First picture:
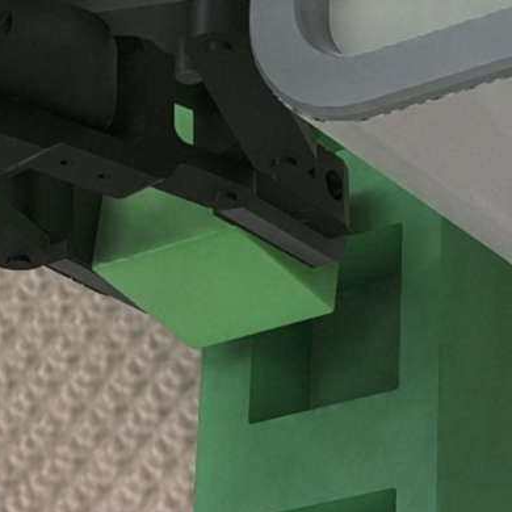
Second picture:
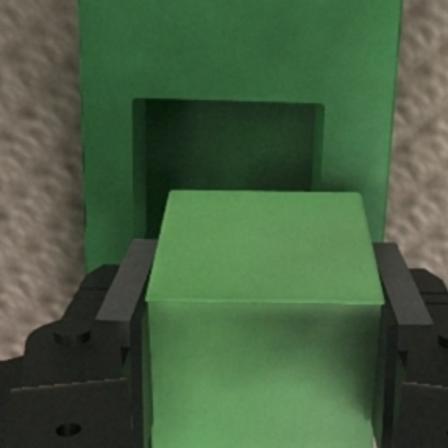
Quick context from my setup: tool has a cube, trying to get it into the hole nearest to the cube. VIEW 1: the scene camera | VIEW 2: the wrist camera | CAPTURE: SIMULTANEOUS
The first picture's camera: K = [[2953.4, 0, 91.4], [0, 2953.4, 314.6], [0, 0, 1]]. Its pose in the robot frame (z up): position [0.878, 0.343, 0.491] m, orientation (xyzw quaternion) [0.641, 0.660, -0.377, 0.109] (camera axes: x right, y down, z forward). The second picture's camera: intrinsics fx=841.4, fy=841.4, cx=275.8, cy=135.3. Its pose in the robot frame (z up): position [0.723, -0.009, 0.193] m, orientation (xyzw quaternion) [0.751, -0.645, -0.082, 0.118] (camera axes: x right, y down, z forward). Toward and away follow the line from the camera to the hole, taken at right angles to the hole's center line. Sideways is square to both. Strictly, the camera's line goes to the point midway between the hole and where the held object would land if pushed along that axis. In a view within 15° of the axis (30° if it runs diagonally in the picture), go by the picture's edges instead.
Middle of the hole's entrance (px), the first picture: (324, 323)
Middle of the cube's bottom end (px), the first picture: (271, 259)
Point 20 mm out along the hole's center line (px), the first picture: (268, 289)
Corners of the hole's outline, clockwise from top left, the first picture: (255, 262), (402, 221), (398, 389), (248, 424)
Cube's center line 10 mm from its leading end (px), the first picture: (244, 236)
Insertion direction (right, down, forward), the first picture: [0.63, 0.36, 0.69]
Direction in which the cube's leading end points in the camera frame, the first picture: [0.60, 0.48, 0.64]
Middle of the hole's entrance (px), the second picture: (226, 191)
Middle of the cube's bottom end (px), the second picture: (264, 271)
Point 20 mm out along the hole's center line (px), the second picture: (223, 230)
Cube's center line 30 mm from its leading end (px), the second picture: (263, 372)
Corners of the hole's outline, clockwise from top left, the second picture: (131, 97), (325, 103), (315, 278), (133, 274)
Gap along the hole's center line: 0.0091 m
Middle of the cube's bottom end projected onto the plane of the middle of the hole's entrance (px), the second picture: (263, 251)
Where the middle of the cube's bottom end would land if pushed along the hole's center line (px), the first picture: (296, 275)
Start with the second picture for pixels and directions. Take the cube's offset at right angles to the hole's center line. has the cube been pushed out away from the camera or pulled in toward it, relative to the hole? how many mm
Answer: pushed out away from the camera, 13.1 mm
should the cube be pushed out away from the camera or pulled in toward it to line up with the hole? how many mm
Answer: pulled in toward the camera, 13.1 mm
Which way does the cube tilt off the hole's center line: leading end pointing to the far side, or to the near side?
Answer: Near side
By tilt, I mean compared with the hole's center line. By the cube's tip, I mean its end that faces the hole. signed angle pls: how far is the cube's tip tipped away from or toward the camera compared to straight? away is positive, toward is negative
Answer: -7°
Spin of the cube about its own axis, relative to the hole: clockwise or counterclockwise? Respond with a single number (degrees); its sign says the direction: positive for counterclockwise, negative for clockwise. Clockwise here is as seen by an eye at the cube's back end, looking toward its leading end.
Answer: 1
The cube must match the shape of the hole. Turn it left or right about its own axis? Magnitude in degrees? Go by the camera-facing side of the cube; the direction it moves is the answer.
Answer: Right, 1°
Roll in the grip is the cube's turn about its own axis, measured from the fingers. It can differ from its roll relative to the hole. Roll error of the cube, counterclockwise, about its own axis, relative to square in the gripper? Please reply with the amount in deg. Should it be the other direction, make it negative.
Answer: 0
